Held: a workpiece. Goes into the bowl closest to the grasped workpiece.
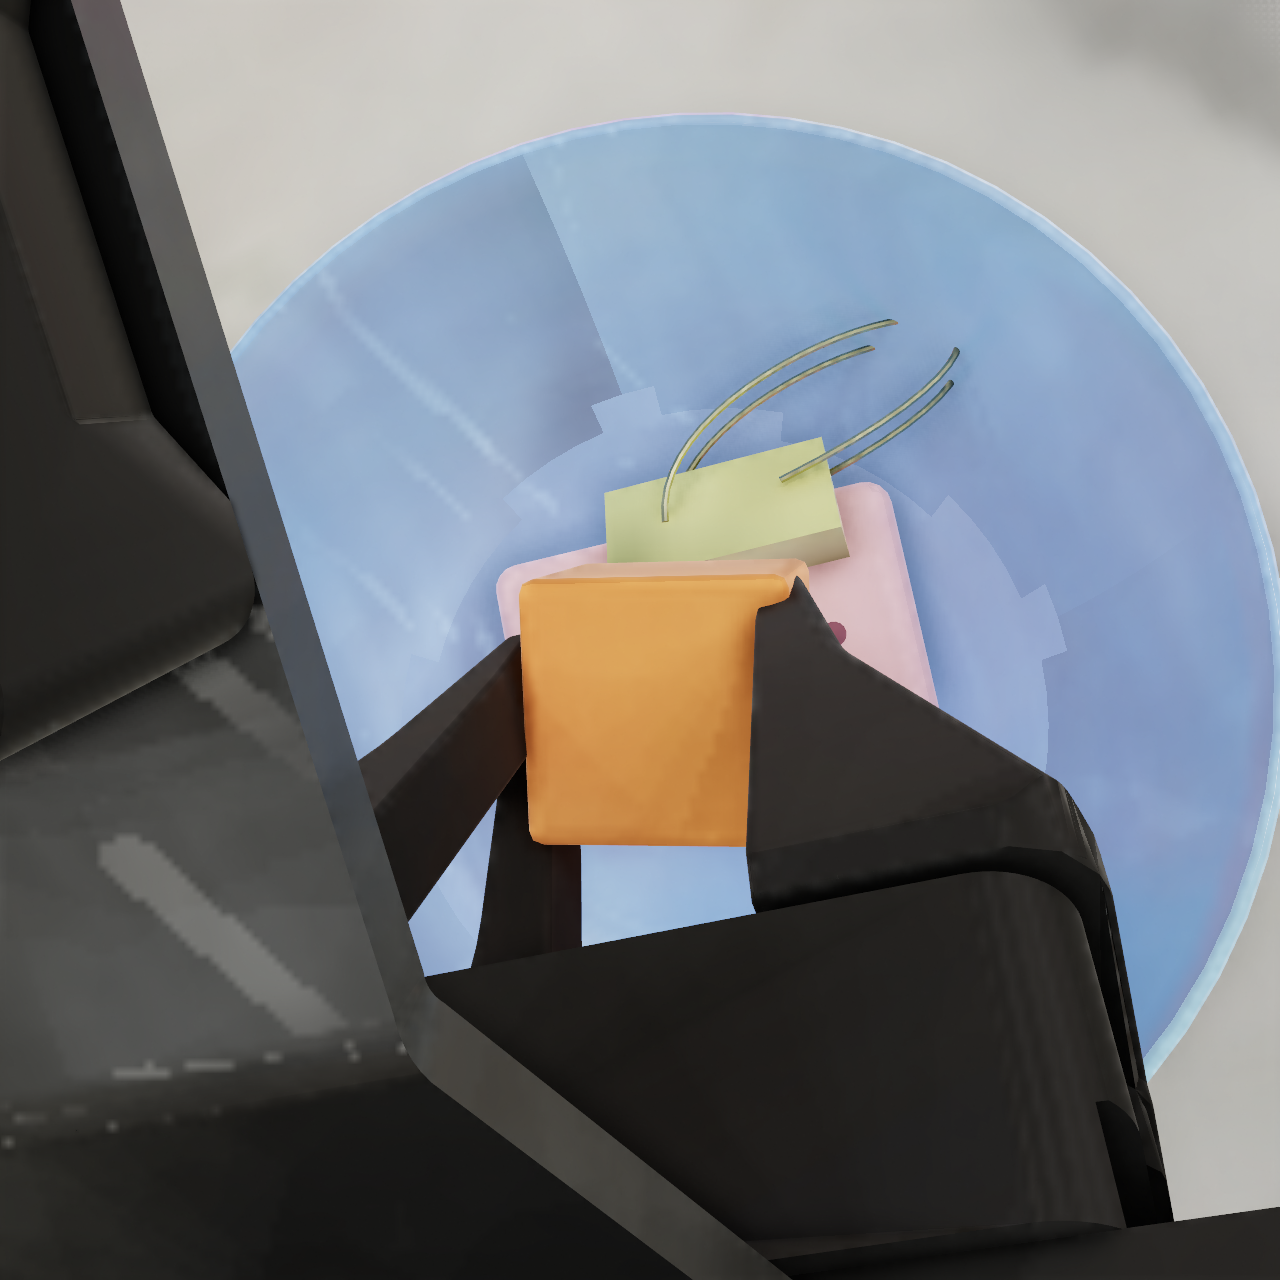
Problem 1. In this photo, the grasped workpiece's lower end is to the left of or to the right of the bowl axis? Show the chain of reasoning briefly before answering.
Lower end at (695, 676), bowl at (657, 663)
Gap along the axis ≈ 6.8 mm
Pushed straight in, it lands at (702, 685)
Its miss has a component of 45.3 px right
Scale that way ≈ 8.01 px/mm
Offset = 45.3 / 8.01 = 5.7 mm
Answer: Right

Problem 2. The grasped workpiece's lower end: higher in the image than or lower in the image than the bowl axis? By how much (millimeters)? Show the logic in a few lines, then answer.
Lower end at (695, 676), bowl at (657, 663)
Gap along the axis ≈ 6.8 mm
Pushed straight in, it lands at (702, 685)
Its miss has a component of 23.4 px toward the bottom of the picture
Scale that way ≈ 8.0 px/mm
Offset = 23.4 / 8.0 = 2.9 mm
Answer: Lower, 2.9 mm

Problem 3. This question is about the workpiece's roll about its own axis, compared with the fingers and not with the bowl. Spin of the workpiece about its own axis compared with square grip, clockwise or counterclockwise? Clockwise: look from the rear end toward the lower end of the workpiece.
Clockwise

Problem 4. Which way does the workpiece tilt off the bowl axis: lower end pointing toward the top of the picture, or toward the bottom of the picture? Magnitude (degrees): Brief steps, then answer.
Lower end at (695, 676)
20 mm back along its center line: (666, 703)
If it were straight, that would be at (669, 648)
The difference has a component of 53.7 px toward the bottom of the picture
At about 9.34 px/mm, that's 53.7 / 9.34 = 5.7 mm
Its rear end leans asin(5.7 / 20) = 17° that way, so its lower end points toward the top of the picture
Answer: Up, 17°

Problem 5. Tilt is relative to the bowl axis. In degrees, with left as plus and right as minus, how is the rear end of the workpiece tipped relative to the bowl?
+2°

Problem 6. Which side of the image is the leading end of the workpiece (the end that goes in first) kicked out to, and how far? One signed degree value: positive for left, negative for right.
-2°

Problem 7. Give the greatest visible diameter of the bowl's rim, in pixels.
1169 px

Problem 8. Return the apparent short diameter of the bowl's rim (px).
1138 px

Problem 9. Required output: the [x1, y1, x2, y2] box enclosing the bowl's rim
[117, 124, 1273, 1277]

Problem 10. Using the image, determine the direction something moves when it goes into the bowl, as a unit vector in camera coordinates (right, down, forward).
[0.17, 0.18, 0.97]

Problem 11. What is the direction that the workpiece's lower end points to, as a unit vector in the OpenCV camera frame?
[0.19, -0.11, 0.97]

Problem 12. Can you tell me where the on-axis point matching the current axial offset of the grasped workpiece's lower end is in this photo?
(648, 653)
